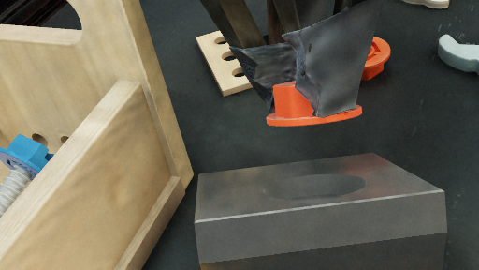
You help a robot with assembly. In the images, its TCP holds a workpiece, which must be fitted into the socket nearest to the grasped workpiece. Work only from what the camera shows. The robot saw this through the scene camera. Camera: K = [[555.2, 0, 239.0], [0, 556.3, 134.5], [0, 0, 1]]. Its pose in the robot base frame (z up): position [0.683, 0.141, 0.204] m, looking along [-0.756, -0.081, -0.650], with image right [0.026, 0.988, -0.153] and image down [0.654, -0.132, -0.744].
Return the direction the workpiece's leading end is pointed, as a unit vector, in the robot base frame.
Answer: [0.54, -0.02, -0.84]

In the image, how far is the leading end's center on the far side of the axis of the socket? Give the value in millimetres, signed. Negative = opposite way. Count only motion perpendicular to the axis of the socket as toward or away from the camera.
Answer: 1.1

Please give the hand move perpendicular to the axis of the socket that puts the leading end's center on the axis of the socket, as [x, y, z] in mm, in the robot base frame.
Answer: [0.8, -2.2, 0.6]

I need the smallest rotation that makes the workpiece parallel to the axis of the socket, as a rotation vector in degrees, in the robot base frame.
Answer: [-1, -1, 0]

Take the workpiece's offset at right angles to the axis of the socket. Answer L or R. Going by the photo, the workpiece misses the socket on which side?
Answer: R

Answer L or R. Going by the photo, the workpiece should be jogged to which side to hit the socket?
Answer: L
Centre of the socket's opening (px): [314, 185]
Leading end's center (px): [314, 118]
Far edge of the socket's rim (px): [313, 174]
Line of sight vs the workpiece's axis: 83 degrees
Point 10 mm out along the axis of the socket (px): [311, 159]
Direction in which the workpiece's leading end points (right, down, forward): [0.13, 0.98, 0.14]
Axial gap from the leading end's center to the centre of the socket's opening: 24.5 mm
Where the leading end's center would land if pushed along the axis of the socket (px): [320, 184]
